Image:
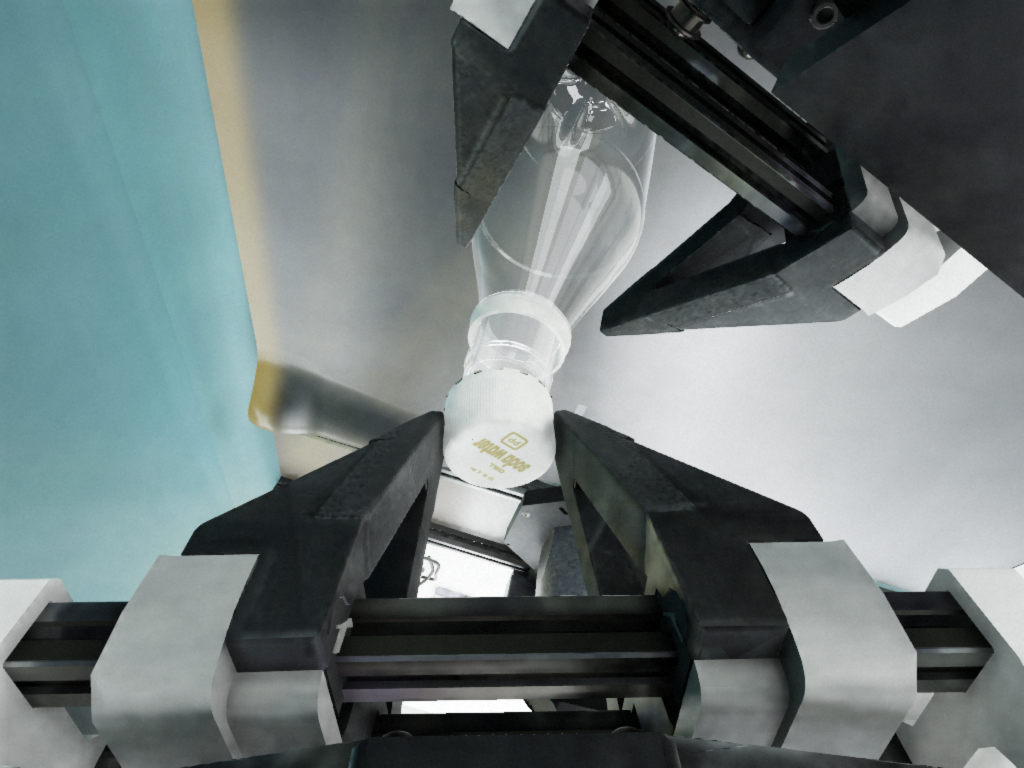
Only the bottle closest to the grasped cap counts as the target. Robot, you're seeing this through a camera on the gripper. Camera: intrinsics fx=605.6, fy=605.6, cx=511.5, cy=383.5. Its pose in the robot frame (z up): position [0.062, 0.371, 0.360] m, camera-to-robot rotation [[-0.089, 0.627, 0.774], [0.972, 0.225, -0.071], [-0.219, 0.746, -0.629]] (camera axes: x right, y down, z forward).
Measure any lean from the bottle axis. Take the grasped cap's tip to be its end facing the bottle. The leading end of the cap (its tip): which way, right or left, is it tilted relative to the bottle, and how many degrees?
Left, 13°

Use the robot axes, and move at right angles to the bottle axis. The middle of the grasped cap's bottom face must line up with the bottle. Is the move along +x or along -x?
-x

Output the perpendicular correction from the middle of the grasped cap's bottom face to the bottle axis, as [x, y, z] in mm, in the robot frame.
[-1.7, -0.1, 0.0]

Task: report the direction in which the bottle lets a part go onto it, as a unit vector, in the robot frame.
[0.00, 0.00, -1.00]

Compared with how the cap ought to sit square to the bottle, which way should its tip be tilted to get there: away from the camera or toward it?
Toward it

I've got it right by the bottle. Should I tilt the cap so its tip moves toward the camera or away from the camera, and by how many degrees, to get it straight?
Tip toward the camera, 8°

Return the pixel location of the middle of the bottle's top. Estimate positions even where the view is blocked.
x=504, y=385

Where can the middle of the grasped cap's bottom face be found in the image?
x=498, y=406

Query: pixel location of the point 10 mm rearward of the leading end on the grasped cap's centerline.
x=499, y=433

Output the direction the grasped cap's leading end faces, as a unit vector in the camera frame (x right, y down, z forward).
[-0.03, -0.70, 0.71]

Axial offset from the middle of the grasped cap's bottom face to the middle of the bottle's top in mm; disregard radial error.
6 mm

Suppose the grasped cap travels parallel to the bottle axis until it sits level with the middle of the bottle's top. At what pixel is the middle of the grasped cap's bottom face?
x=504, y=389

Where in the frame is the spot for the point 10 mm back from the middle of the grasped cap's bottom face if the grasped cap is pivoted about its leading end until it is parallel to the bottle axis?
x=490, y=434
